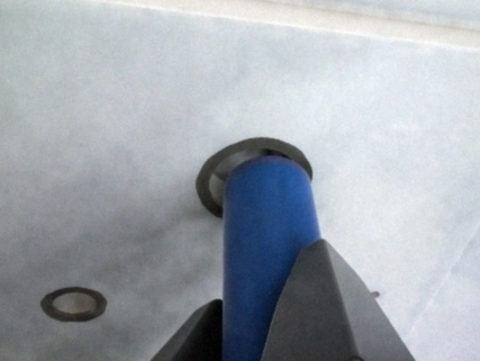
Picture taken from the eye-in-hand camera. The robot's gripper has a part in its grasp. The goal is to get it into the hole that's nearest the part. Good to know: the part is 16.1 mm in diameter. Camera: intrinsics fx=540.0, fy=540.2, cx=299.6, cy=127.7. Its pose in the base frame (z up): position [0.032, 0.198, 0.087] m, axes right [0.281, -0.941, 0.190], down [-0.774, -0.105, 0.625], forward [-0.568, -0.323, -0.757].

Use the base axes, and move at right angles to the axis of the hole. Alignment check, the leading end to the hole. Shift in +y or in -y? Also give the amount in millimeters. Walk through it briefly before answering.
Move right ≈ -2.0 mm, along [0.37, -0.93, 0.00]
Move away from the camera ≈ 0.6 mm, along [-0.93, -0.37, 0.00]
y: -2.0 × -0.93 + 0.6 × -0.37 = 1.6 mm
Answer: +y, 1.6 mm
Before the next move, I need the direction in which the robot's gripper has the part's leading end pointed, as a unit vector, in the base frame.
[-0.05, -0.10, -0.99]
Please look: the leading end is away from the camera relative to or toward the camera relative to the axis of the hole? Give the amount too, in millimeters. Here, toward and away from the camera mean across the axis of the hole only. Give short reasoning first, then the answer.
Leading end at (267, 188), hole at (255, 182)
Gap along the axis ≈ 2.6 mm
Pushed straight in, it lands at (265, 178)
Its miss has a component of 2.2 px toward the camera
Scale that way ≈ 3.78 px/mm
Offset = 2.2 / 3.78 = 0.6 mm
Answer: Toward, 0.6 mm
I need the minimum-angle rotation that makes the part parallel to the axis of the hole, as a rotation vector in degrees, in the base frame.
[6, -3, 0]
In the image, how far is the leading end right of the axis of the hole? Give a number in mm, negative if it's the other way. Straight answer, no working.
+2.0
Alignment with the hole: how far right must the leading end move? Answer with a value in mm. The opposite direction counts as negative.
-2.0
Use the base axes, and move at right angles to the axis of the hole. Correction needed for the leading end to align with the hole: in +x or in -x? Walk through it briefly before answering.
Move right ≈ -2.0 mm, along [0.37, -0.93, 0.00]
Move away from the camera ≈ 0.6 mm, along [-0.93, -0.37, 0.00]
x: -2.0 × 0.37 + 0.6 × -0.93 = -1.3 mm
Answer: -x
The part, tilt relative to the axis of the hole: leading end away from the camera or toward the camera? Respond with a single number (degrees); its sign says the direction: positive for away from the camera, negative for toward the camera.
+5
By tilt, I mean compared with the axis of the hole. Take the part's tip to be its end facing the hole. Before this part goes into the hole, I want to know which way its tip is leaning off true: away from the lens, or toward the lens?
Away from the lens
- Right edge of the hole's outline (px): (299, 173)
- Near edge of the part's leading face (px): (261, 154)
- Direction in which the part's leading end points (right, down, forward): [-0.11, -0.57, 0.81]
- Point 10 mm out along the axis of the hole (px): (262, 223)
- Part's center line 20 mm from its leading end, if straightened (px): (286, 279)
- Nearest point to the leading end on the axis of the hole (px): (256, 193)
